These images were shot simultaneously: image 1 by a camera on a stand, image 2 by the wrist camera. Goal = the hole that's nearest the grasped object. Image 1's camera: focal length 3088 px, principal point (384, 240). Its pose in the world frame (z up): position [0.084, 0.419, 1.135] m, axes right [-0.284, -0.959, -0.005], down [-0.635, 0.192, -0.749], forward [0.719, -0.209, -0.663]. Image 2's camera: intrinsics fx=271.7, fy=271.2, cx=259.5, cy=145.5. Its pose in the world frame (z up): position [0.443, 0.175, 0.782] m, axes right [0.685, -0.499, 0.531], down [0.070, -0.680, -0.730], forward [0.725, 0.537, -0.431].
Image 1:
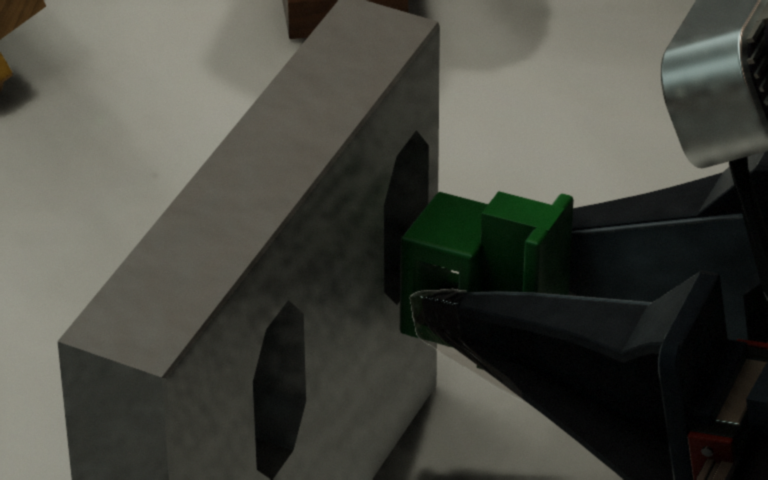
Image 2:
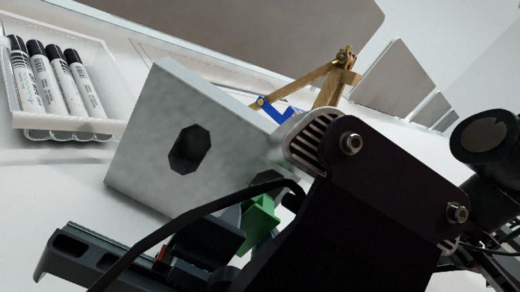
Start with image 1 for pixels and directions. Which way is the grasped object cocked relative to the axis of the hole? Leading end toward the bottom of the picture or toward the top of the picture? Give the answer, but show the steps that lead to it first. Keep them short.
Leading end at (417, 261)
20 mm back along its center line: (496, 283)
If it were straight, that would be at (495, 287)
The difference has a component of 4.1 px toward the top of the picture
At about 4.35 px/mm, that's 4.1 / 4.35 = 0.9 mm
Its rear end leans asin(0.9 / 20) = 3° that way, so its leading end points toward the bottom of the picture
=> Down

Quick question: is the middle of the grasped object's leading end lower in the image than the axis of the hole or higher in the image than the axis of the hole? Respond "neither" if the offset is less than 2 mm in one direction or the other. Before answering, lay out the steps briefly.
Leading end at (417, 261), hole at (406, 219)
Gap along the axis ≈ 4.3 mm
Pushed straight in, it lands at (400, 256)
Its miss has a component of 37.4 px toward the bottom of the picture
Scale that way ≈ 4.31 px/mm
Offset = 37.4 / 4.31 = 8.7 mm
=> Lower

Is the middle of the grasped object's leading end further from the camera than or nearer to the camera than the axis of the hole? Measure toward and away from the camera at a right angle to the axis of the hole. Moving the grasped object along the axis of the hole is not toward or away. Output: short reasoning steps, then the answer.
Image 1: leading end at (417, 261), hole at (406, 219)
Image 2: leading end at (251, 201), hole at (261, 192)
Let g be the gap along the axis, d the offset away from image 1's camera, and s the offset downward in image 1
s ≈ 8.7 mm
In image 1 it looks 5.4 mm out along the axis: 0.95 g + 0.33 d = 5.4
In image 2 it looks 8.1 mm out along the axis: 0.6 g + 0.75 d + 0.27 s = 8.1
Solving: g = 4.2 mm, d = 4.3 mm
=> Further

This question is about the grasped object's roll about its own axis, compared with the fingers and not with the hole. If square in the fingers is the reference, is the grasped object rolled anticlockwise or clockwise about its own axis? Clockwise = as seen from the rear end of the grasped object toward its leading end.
Clockwise
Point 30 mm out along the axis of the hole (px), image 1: (525, 256)
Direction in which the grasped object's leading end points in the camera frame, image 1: [-0.91, -0.24, 0.33]
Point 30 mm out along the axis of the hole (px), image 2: (257, 219)
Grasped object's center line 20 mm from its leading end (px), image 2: (249, 219)
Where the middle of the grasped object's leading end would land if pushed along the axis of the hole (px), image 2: (252, 198)
